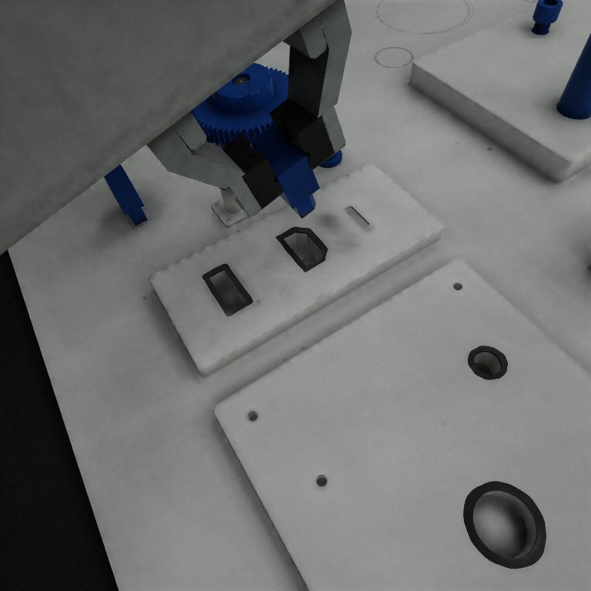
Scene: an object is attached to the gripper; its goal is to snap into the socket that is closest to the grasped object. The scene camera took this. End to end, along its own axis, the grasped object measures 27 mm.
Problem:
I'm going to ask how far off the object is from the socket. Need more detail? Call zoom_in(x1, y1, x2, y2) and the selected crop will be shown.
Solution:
zoom_in(160, 90, 390, 320)
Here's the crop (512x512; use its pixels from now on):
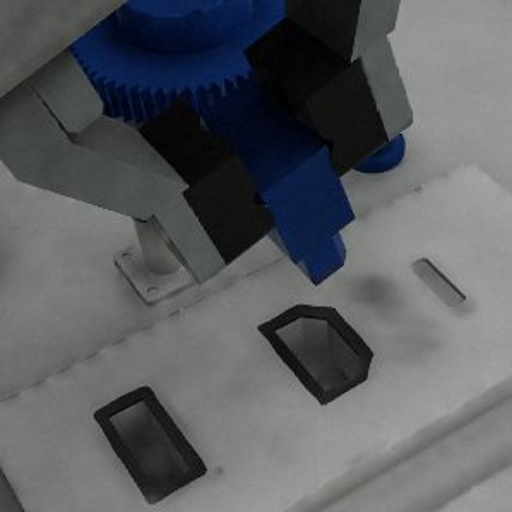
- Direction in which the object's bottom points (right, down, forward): [0.29, 0.42, 0.86]
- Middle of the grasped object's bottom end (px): (307, 244)

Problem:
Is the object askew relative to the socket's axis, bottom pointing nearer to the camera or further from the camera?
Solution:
Further

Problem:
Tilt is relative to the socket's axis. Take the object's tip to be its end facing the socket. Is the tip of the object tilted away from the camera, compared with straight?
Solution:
Yes
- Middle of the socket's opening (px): (320, 347)
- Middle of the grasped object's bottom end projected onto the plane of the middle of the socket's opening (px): (316, 332)
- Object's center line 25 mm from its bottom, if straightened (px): (295, 123)
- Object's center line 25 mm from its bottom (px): (259, 143)

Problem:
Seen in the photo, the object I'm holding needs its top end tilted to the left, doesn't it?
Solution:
No

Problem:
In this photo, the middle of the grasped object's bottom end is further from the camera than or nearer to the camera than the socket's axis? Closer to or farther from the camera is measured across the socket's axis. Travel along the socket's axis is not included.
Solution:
Further

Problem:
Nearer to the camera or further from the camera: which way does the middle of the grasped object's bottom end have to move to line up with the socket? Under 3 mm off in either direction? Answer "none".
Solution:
Nearer
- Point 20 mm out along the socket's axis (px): (313, 273)
